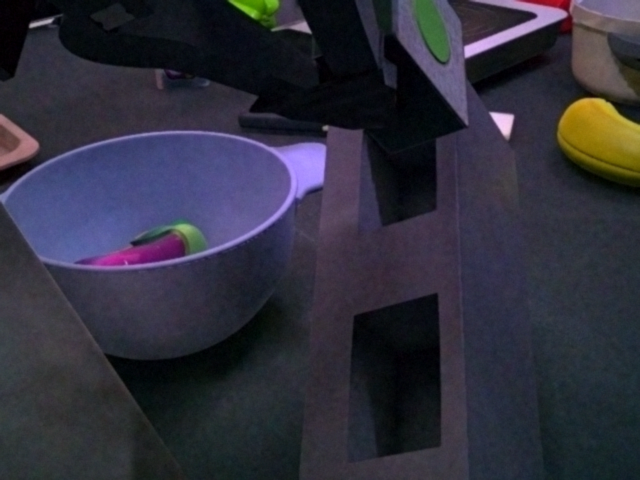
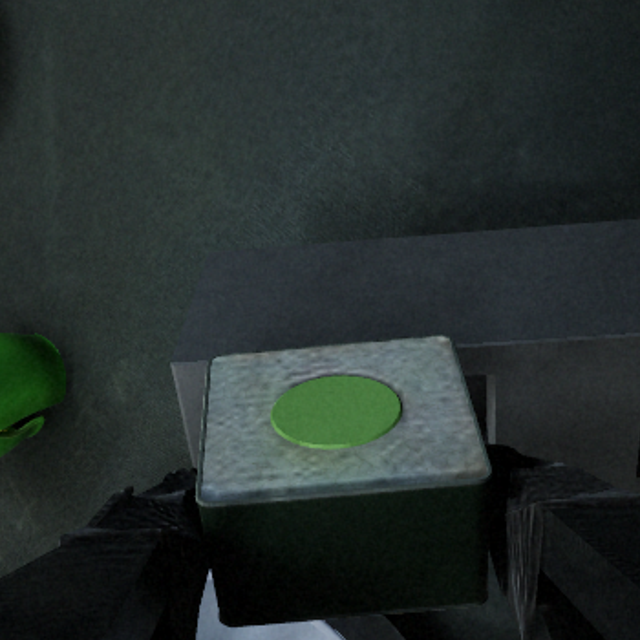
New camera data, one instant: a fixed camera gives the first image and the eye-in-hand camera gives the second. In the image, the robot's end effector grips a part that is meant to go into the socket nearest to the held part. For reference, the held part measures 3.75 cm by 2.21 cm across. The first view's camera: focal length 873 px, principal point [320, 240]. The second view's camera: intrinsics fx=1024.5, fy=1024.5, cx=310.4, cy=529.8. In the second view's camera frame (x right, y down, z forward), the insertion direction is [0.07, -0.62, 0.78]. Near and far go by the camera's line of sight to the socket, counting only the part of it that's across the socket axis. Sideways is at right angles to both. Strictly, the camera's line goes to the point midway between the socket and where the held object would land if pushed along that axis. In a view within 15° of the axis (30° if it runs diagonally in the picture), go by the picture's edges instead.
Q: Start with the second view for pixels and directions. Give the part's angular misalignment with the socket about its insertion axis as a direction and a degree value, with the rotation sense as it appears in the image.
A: clockwise 2 deg

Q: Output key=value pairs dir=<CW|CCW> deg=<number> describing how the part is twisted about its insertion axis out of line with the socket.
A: dir=CW deg=2

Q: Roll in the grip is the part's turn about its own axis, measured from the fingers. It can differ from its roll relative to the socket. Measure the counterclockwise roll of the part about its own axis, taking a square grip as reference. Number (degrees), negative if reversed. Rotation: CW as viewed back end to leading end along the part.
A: 3

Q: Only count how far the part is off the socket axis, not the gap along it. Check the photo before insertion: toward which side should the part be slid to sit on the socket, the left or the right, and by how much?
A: The right, 9 mm

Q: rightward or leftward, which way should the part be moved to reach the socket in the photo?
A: rightward

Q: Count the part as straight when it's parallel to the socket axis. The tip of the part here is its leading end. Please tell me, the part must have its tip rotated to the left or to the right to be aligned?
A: To the right.

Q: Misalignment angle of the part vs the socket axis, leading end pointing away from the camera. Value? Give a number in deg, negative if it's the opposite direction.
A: 0

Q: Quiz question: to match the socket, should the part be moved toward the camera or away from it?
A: Away from it

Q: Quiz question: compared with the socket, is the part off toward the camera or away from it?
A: Toward it

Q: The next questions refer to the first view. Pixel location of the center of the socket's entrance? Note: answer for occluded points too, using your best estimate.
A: [397, 167]

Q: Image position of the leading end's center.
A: [428, 87]

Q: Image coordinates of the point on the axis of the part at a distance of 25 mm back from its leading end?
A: [380, 28]

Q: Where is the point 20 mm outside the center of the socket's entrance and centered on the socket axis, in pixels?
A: [361, 122]

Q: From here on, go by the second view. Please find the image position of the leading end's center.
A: [333, 403]

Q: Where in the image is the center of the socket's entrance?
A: [385, 437]

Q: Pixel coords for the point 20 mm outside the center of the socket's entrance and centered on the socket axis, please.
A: [384, 504]

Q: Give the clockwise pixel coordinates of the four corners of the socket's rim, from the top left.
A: [269, 387], [495, 373], [495, 485], [285, 495]

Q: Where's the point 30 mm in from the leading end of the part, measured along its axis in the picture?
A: [345, 520]

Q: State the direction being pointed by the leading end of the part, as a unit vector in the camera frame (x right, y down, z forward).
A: [-0.04, -0.63, 0.78]

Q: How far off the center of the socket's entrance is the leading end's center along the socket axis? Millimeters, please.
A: 17 mm

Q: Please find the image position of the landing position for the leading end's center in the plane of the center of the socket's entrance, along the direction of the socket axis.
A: [338, 352]

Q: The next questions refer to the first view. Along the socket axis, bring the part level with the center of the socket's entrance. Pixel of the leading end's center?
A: [455, 127]
